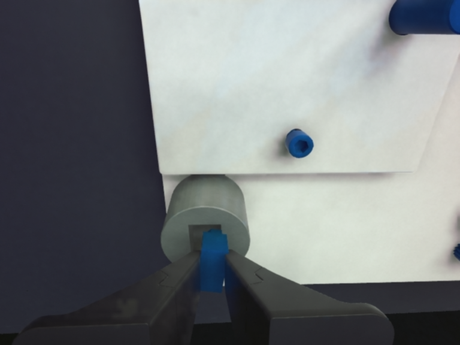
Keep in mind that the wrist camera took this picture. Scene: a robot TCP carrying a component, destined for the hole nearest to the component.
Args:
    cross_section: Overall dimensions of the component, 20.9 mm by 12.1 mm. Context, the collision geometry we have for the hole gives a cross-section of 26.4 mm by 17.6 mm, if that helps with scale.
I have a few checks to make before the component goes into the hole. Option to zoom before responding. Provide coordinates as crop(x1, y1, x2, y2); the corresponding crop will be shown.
crop(160, 200, 270, 310)
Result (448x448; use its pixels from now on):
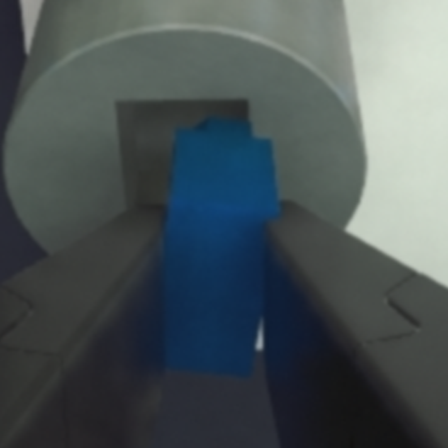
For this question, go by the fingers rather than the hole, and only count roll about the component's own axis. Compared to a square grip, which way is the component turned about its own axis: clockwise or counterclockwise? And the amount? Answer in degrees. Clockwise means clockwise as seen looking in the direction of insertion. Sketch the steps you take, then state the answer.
Across its leading end, its midline runs from (183, 171) to (242, 179)
Square in the fingers, that would run from (183, 176) to (242, 174)
So it's rolled about 9° clockwise
=> Clockwise, 9°
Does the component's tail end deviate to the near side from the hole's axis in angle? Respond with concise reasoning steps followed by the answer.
If it were straight, the component would be seen about 43° from end-on
It's seen about 28° from end-on
Its tail end leans 43 - 28 = 15° to the near side, so its leading end points to the far side
=> Yes
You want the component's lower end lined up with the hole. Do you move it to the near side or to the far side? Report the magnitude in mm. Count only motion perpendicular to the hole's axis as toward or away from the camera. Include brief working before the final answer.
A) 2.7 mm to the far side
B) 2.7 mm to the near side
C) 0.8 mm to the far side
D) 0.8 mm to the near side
Leading end at (212, 175), hole at (186, 176)
Gap along the axis ≈ 2.7 mm
Pushed straight in, it lands at (213, 161)
Its miss has a component of 15.1 px to the near side
Scale that way ≈ 5.6 px/mm
Offset = 15.1 / 5.6 = 2.7 mm
=> A
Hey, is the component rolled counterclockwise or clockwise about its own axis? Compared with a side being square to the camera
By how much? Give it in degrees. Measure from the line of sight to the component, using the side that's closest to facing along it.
Clockwise, 9°
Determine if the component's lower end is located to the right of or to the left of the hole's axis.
Right
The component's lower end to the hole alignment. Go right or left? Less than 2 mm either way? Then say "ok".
Left
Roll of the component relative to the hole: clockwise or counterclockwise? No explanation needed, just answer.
Clockwise
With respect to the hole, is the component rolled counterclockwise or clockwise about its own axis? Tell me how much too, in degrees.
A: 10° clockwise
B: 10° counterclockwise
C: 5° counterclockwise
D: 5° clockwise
A
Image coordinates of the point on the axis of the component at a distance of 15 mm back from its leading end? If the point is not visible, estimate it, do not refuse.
(212, 235)
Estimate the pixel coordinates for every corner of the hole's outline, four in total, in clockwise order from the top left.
(115, 100), (249, 98), (251, 244), (127, 247)
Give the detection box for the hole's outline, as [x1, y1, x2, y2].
[115, 98, 251, 247]
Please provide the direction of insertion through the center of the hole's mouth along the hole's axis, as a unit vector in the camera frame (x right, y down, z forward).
[-0.04, -0.47, 0.88]
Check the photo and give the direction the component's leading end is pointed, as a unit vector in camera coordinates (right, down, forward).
[-0.06, -0.23, 0.97]
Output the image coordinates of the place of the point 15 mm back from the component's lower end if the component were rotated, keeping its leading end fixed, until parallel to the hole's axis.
(210, 262)
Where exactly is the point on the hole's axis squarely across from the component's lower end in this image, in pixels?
(185, 190)
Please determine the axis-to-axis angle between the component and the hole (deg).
15°
